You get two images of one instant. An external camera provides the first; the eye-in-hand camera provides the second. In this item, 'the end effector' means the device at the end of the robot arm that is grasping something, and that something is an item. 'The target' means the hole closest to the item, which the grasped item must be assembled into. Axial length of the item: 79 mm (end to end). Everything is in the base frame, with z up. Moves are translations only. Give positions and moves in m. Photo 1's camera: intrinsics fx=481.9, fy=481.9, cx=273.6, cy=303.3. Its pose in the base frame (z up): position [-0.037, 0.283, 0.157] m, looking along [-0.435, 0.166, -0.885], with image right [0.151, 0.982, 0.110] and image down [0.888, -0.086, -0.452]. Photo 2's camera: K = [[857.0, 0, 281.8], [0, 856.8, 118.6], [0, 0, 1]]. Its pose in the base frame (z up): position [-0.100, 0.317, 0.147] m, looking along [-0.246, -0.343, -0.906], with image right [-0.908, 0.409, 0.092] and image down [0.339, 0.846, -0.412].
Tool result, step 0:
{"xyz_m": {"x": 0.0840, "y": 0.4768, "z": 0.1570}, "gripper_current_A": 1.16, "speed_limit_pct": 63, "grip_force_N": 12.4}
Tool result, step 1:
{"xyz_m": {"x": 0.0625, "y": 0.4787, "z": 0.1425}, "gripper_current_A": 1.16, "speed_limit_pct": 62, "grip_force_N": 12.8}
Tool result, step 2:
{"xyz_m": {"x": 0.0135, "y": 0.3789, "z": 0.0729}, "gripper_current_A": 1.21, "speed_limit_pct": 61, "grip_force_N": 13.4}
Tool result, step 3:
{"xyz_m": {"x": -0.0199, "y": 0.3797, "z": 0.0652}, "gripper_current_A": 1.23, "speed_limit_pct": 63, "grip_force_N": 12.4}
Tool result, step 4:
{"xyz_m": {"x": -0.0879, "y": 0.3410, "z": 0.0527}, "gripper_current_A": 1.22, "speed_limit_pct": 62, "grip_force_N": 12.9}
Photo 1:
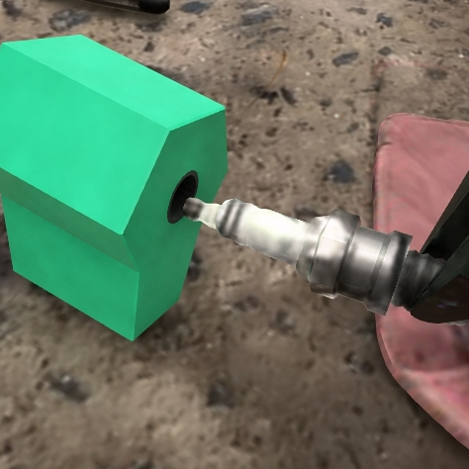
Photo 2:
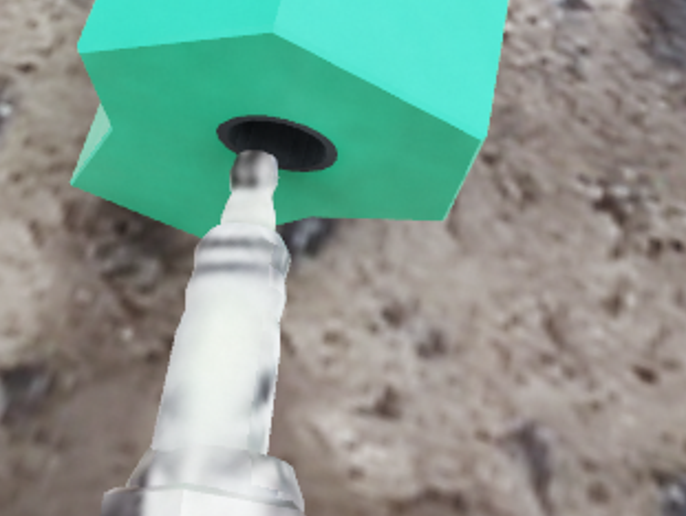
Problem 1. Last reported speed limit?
62%

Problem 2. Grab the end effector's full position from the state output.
{"x": -0.0879, "y": 0.3410, "z": 0.0527}

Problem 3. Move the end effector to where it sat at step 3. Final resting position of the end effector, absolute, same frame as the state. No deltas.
{"x": -0.0199, "y": 0.3797, "z": 0.0652}
